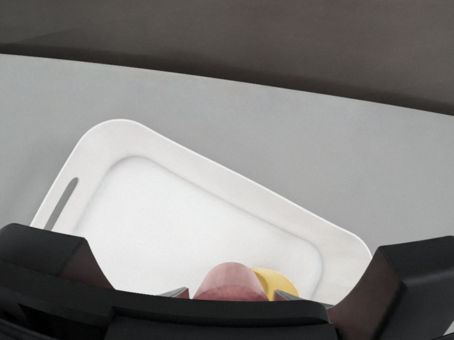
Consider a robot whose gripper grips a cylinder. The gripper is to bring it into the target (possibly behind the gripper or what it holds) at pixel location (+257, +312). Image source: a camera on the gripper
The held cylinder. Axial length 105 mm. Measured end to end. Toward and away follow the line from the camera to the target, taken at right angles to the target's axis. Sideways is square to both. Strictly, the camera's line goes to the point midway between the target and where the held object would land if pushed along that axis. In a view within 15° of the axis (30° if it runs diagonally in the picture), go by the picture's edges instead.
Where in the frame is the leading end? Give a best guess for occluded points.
(231, 288)

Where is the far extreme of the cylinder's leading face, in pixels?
(246, 310)

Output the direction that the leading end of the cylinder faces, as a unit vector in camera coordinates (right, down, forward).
[-0.02, 0.37, 0.93]

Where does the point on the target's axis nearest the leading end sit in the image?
(259, 314)

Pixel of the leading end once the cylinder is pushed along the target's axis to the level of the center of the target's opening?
(230, 287)

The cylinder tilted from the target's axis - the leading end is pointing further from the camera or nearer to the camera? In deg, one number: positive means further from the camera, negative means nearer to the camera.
5

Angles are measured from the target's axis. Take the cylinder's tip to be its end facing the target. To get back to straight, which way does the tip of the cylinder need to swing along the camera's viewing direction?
Toward the camera

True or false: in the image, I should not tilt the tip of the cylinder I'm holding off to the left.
False

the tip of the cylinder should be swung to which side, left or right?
left

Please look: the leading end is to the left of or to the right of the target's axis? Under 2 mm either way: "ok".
Left

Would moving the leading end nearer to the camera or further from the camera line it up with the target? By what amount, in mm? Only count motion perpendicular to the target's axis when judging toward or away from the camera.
Further, 30.9 mm

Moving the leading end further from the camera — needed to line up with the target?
Yes
